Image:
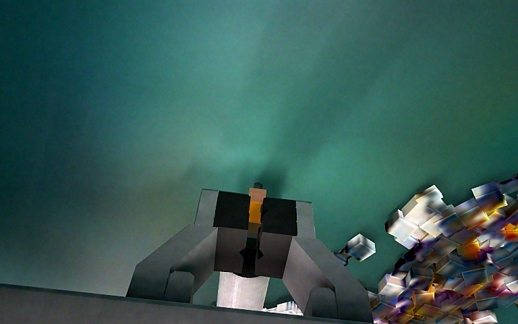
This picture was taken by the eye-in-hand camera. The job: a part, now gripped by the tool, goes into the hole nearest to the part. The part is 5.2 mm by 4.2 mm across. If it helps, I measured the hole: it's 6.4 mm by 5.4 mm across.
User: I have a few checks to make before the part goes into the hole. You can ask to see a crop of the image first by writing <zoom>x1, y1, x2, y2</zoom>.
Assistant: <zoom>170, 160, 290, 280</zoom>
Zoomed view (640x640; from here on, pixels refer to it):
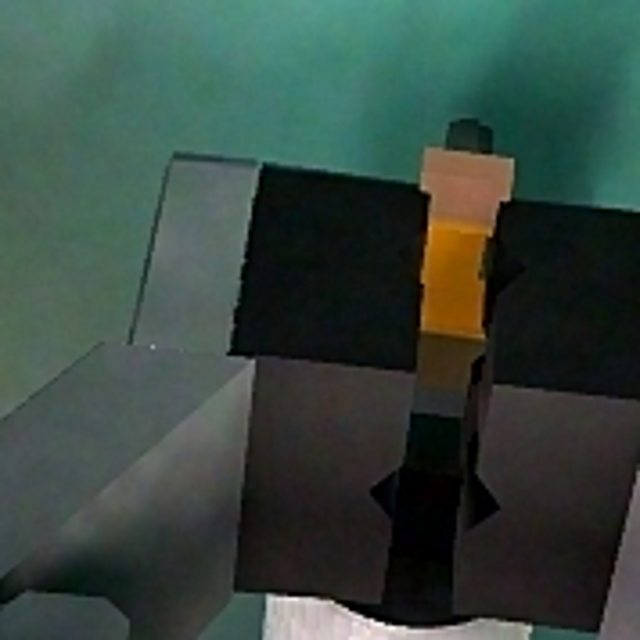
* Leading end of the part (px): (432, 386)

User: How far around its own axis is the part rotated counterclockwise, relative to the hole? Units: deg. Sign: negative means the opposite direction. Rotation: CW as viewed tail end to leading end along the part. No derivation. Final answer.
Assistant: 2

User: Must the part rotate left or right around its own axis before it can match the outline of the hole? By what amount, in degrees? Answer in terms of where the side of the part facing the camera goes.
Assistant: 2 deg left
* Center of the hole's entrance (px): (415, 514)
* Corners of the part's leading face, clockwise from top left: (392, 354), (479, 365), (474, 419), (385, 408)
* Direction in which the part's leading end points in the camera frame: [-0.12, 0.76, 0.63]

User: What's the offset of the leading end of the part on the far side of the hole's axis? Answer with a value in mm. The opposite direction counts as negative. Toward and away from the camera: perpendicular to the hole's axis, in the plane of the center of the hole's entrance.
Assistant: 4.1

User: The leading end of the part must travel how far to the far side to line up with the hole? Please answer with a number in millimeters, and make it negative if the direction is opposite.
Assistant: -4.1

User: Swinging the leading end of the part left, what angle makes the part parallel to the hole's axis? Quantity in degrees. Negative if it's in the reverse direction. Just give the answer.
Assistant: 0
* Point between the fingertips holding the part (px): (450, 257)
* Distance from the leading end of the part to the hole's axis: 4.1 mm
